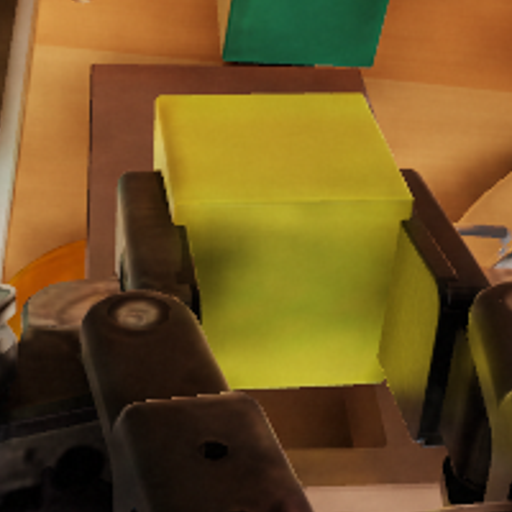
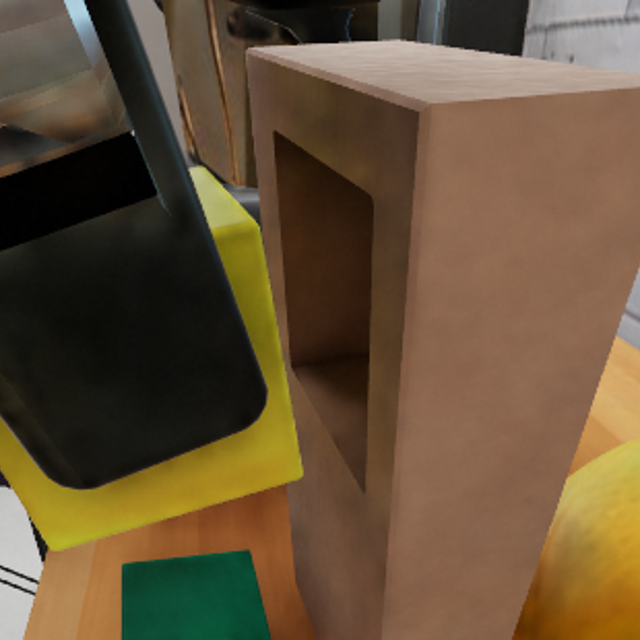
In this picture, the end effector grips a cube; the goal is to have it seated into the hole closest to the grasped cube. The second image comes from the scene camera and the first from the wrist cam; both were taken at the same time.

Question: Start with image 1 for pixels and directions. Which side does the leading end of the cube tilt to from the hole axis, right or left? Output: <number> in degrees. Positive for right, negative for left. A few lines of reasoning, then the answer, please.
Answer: Leading end at [261, 324]
20 mm back along its center line: [272, 205]
If it were straight, that would be at [274, 211]
The difference has a component of 3.2 px left
At about 7.51 px/mm, that's 3.2 / 7.51 = 0.4 mm
Its tail end leans asin(0.4 / 20) = 1° that way, so its leading end points right
So: 1

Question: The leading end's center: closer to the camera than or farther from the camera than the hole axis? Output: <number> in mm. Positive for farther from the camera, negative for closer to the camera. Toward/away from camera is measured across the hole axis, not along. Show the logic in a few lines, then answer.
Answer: Image 1: leading end at [261, 324], hole at [254, 365]
Image 2: leading end at [254, 318], hole at [318, 310]
Let g be the gap along the axis, d the offset away from image 1's camera, and s the offset to the right in image 1
s ≈ 0.3 mm
In image 1 it looks 5.9 mm out along the axis: 0.73 g + 0.68 d = 5.9
In image 2 it looks -0.2 mm across the axis (down is positive): 0.82 d - 0.57 s = -0.2
Solving: g = 8.1 mm, d = 0.0 mm
So: 0.0

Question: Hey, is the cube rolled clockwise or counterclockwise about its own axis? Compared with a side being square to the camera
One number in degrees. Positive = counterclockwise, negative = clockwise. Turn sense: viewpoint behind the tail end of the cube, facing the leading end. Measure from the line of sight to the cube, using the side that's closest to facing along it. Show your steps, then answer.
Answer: Across its leading end, its midline runs from [157, 327] to [363, 320]
Square to the camera, that would run from [157, 315] to [365, 333]
So it's rolled about 11° counterclockwise
So: 11

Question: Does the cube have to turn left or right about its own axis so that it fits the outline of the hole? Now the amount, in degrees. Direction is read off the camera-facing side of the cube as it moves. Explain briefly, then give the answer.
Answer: Across its leading end, its midline runs from [157, 327] to [363, 320]
Matched to the hole, that would run from [156, 324] to [363, 323]
So it's rolled about 2° right
So: 2 degrees left

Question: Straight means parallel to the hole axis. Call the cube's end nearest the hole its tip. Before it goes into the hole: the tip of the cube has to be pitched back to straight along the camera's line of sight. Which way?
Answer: Away from the lens

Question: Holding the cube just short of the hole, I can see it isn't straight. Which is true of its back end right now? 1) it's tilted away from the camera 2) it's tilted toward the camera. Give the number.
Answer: 1
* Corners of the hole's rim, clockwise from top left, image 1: [134, 290], [352, 290], [388, 447], [138, 450]
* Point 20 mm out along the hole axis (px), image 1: [267, 259]
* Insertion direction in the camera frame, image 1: [-0.01, 0.86, 0.51]
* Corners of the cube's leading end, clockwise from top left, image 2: [205, 164], [260, 221], [305, 479], [251, 371]
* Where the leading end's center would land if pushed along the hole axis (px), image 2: [317, 308]
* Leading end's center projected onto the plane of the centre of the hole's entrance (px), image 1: [256, 365]
